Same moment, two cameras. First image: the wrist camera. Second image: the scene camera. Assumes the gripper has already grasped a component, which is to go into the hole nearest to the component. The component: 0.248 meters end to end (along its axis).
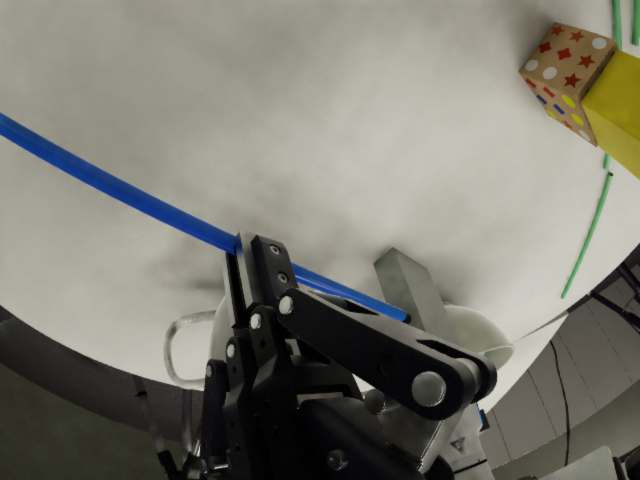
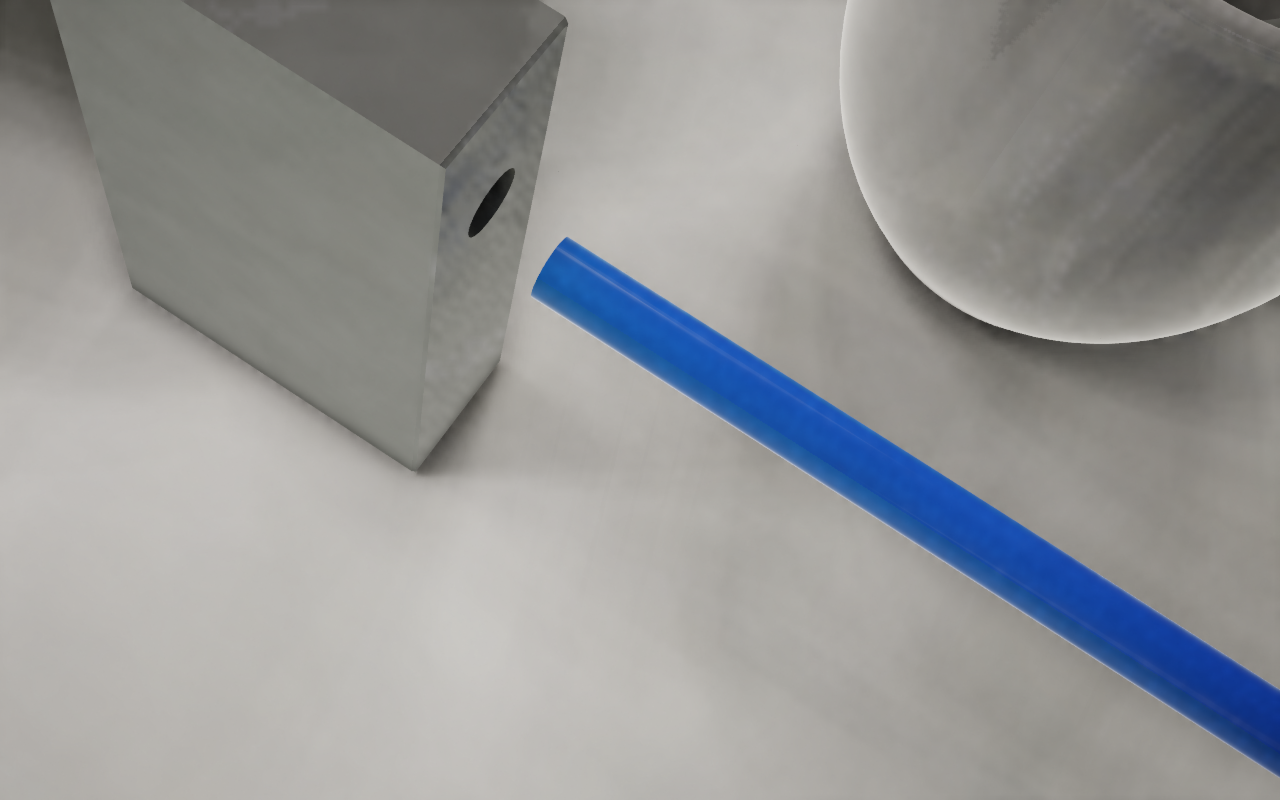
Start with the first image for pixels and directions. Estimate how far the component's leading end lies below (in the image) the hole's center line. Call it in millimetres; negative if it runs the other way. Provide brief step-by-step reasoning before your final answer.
Leading end at [402, 315], hole at [405, 320]
Gap along the axis ≈ 10.2 mm
Pushed straight in, it lands at [410, 319]
Its miss has a component of 2.6 px toward the top of the picture
Scale that way ≈ 1.43 px/mm
Offset = 2.6 / 1.43 = 1.8 mm
Answer: -1.8

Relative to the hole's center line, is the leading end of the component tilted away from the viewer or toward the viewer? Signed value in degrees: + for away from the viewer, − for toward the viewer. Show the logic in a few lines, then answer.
Leading end at [402, 315]
50 mm back along its center line: [350, 294]
If it were straight, that would be at [349, 294]
The difference has a component of 1.0 px toward the viewer
At about 1.14 px/mm, that's 1.0 / 1.14 = 0.9 mm
Its rear end leans asin(0.9 / 50) = 1° that way, so its leading end points away from the viewer
Answer: +1

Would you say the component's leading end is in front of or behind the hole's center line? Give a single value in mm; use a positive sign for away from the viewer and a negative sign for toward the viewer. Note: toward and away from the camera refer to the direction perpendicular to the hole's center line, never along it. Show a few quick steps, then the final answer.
The first image: leading end at [402, 315], hole at [405, 320]
The second image: leading end at [548, 266], hole at [491, 202]
Let g be the gap along the axis, d the offset away from the first image's camera, and s the offset downward in the first image
s ≈ -1.8 mm
In the first image it looks 3.5 mm out along the axis: 0.62 g + 0.78 d + 0.01 s = 3.5
In the second image it looks 9.3 mm out along the axis: 0.97 g + 0.22 d - 0.05 s = 9.3
Solving: g = 10.3 mm, d = -3.7 mm
Answer: -3.7
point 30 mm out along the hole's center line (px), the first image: [378, 309]
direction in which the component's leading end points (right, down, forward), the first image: [0.75, 0.40, 0.52]
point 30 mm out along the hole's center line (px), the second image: [708, 340]
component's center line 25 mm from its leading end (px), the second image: [732, 385]
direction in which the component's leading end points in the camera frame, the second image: [-0.83, -0.55, 0.10]
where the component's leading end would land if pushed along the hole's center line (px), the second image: [474, 218]

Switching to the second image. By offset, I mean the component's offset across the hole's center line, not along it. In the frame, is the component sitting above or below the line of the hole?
Below
